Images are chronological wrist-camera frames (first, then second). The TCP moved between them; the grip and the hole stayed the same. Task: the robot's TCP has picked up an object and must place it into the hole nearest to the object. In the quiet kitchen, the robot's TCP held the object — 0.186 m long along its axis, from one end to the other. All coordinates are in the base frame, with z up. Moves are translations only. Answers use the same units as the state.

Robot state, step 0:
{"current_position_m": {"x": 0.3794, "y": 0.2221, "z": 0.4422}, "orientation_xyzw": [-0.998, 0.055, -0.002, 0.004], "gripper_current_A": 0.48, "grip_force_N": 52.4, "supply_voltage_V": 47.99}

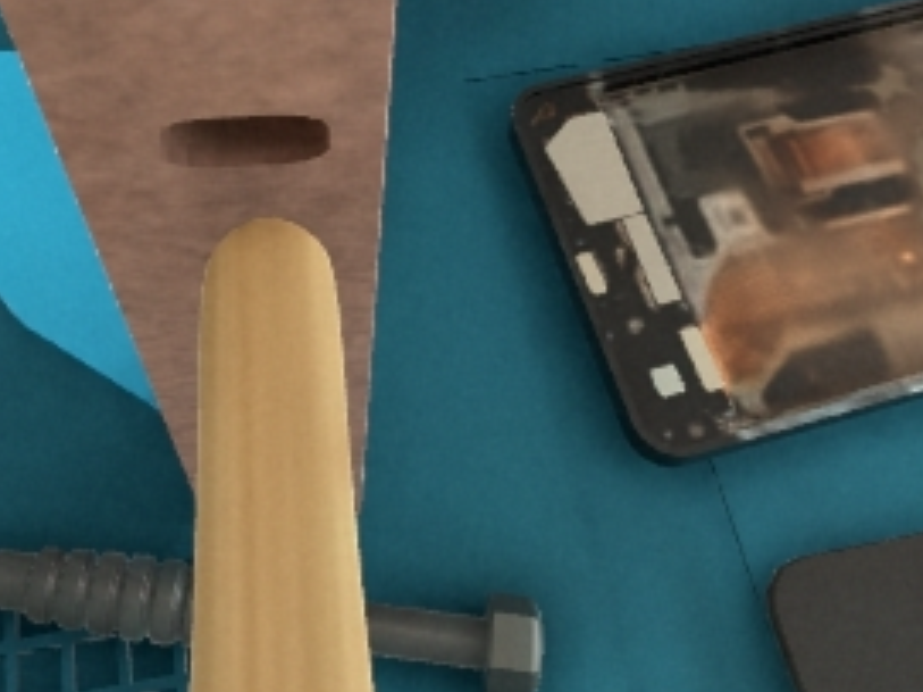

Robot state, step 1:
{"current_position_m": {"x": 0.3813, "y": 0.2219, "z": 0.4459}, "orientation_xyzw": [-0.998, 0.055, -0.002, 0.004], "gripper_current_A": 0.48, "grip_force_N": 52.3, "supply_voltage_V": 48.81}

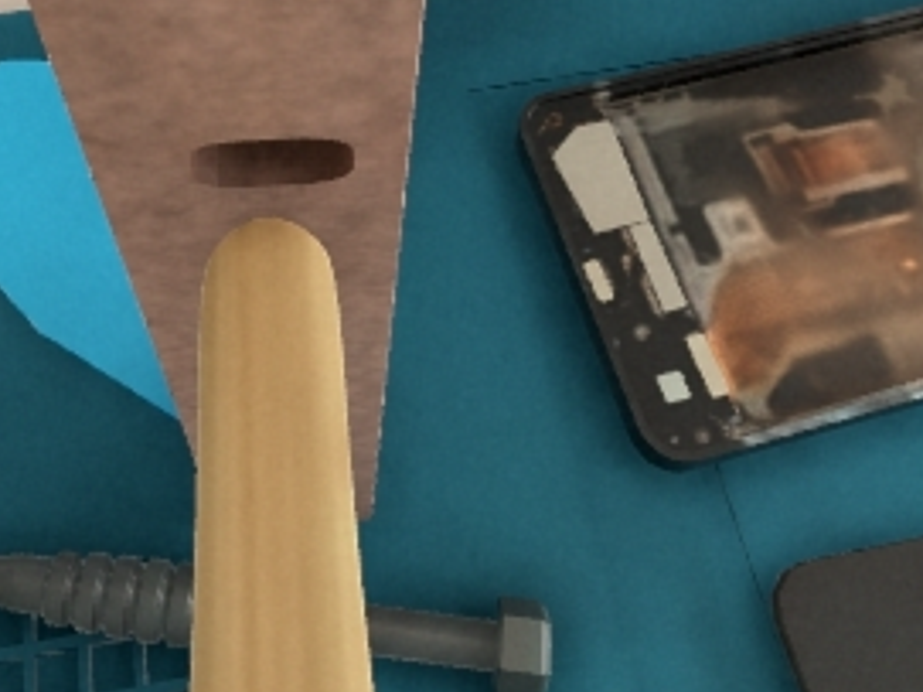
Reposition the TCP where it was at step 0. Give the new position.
{"x": 0.3794, "y": 0.2221, "z": 0.4422}
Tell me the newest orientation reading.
[-0.998, 0.055, -0.002, 0.004]
